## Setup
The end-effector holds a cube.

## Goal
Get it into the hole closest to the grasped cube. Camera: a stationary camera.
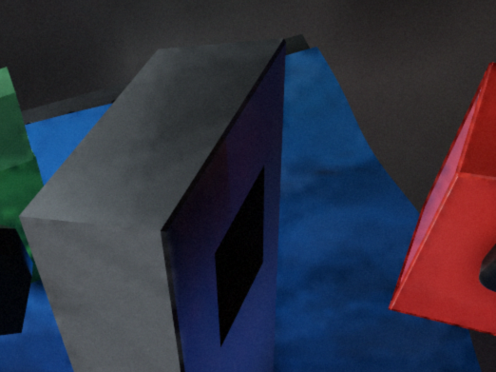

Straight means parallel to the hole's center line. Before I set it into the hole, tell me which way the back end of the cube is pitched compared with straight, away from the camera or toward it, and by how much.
Away from the camera by 4.9°
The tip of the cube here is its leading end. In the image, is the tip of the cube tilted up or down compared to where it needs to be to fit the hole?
up
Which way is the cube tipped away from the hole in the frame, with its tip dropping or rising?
rising
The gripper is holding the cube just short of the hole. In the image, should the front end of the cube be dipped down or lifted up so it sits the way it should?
down
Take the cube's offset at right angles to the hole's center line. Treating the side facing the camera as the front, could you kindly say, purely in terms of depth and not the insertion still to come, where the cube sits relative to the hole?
In front of it
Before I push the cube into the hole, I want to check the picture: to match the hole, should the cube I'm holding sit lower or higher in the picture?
lower
